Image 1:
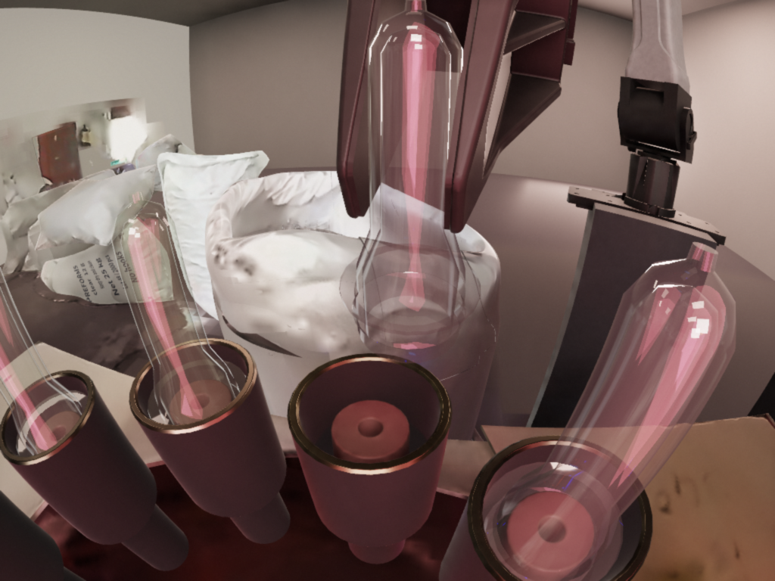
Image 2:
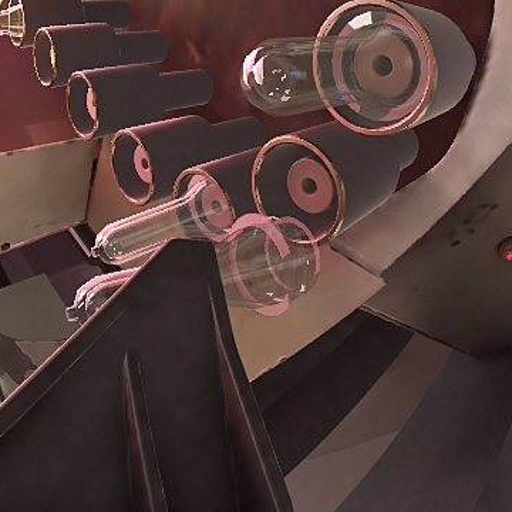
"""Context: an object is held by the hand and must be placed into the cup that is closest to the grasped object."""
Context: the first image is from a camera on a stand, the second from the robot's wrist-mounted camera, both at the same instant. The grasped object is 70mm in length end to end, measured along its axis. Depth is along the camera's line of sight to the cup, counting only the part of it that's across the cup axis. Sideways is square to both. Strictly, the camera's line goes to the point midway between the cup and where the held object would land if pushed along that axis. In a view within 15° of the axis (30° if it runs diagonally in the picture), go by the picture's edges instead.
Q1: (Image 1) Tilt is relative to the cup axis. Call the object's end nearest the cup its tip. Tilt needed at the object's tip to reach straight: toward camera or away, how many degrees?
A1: Toward, 11°

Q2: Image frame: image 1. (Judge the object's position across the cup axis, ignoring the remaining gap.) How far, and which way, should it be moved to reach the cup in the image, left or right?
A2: 9.3 mm left

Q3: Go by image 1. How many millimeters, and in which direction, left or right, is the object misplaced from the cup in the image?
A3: 9.3 mm, right

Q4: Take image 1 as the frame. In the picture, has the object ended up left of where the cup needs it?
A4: No

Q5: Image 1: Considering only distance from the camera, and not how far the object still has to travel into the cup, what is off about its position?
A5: It is too far from the camera
